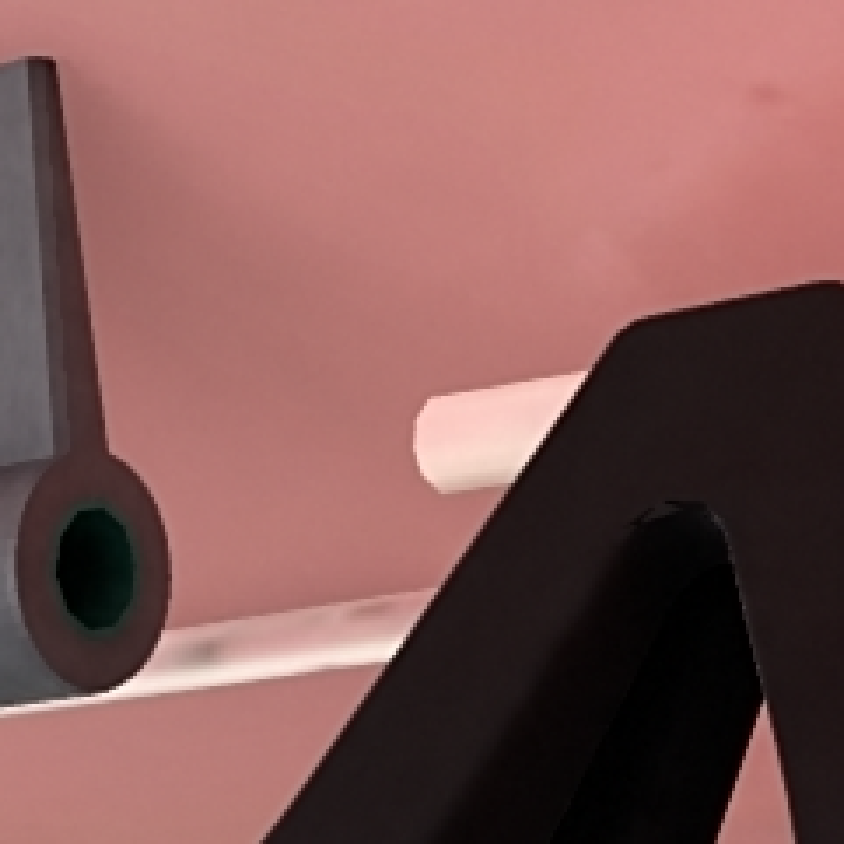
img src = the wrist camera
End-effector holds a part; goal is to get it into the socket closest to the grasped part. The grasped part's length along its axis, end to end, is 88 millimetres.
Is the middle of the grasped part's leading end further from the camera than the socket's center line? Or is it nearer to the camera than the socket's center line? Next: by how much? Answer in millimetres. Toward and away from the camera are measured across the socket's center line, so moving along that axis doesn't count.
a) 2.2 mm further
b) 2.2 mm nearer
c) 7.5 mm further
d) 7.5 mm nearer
a

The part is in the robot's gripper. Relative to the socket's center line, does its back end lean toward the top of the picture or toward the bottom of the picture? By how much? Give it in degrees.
1 degree down

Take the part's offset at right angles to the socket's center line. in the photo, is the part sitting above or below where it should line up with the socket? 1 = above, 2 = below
1

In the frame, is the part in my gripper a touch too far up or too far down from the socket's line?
up

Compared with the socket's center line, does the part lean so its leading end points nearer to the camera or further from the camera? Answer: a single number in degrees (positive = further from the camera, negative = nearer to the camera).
2
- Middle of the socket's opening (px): (96, 568)
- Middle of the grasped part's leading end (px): (437, 446)
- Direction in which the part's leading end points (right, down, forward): [-0.87, 0.23, 0.43]
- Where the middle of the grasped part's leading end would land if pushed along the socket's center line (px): (112, 505)
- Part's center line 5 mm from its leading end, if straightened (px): (510, 432)
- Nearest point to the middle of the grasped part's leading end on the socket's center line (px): (427, 512)
